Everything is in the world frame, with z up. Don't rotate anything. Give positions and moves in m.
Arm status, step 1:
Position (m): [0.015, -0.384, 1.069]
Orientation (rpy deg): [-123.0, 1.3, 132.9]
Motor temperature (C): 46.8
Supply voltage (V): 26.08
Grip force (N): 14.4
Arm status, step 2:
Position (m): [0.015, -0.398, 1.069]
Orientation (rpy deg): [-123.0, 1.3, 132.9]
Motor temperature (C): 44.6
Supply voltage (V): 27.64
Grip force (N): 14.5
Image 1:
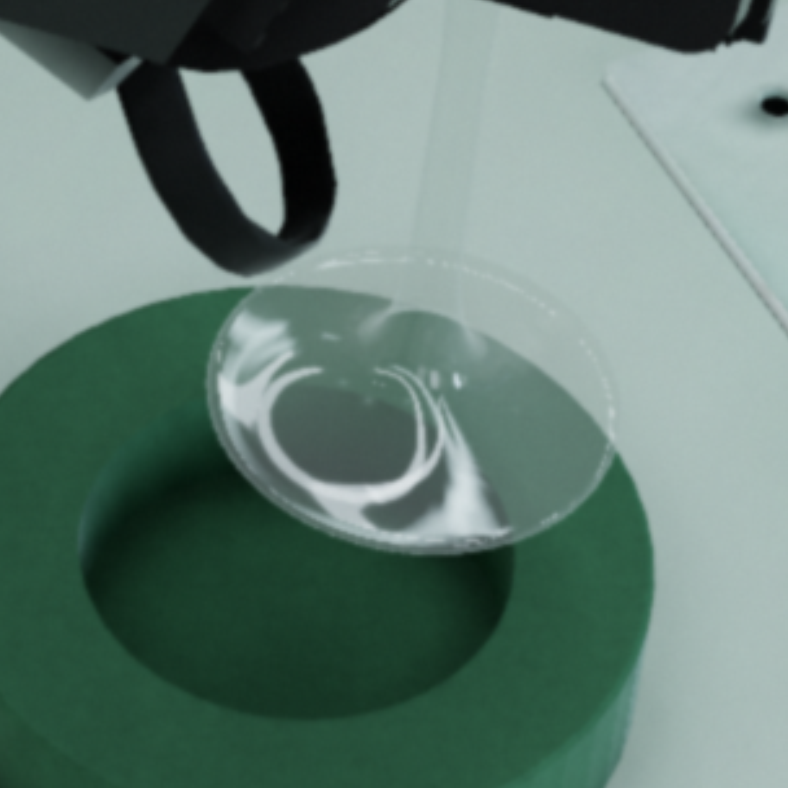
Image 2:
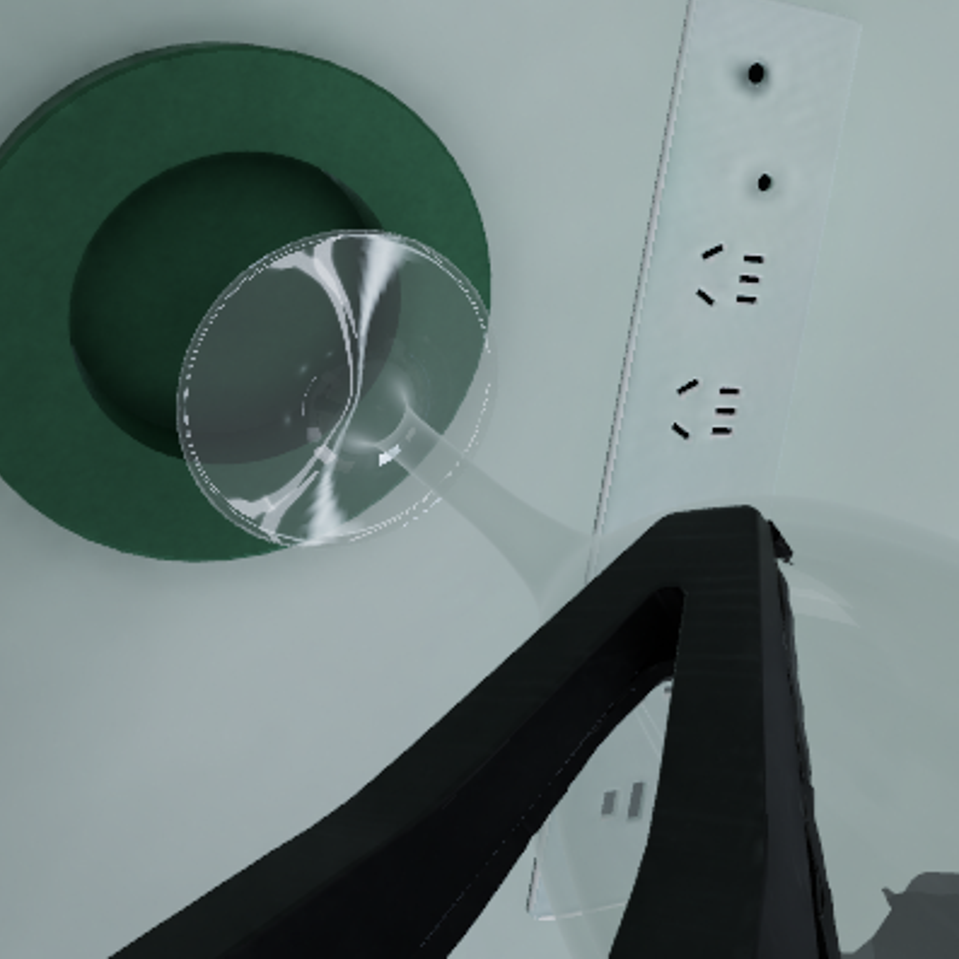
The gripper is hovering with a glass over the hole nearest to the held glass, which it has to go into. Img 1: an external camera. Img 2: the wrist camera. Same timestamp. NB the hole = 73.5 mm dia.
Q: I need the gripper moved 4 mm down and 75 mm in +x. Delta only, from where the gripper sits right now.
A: [0.075, 0.000, -0.004]
